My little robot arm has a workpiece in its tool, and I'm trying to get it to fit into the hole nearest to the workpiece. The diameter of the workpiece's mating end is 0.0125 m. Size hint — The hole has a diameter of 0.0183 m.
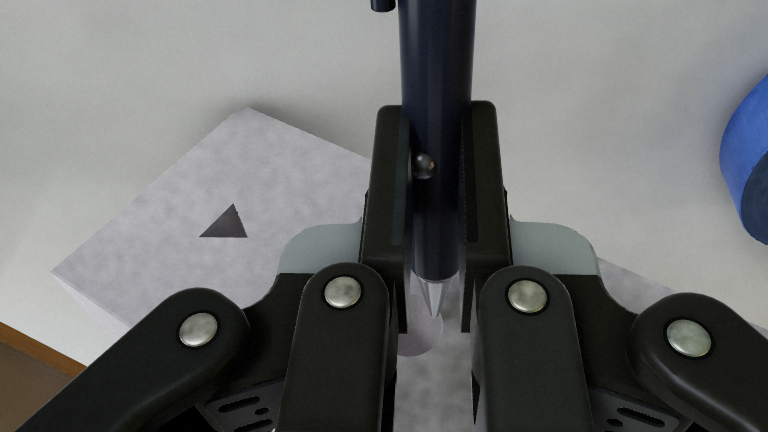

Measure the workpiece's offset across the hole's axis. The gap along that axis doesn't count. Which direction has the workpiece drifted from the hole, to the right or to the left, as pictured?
It has drifted to the right.

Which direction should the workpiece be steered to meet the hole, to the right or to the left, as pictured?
It should be steered to the left.

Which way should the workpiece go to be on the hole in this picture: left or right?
left

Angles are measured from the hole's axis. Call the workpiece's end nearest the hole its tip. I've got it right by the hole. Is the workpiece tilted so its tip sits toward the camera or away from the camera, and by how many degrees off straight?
Tip toward the camera, 8°

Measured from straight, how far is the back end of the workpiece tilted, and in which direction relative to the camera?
8°, away from the camera

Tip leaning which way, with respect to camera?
Toward the camera.
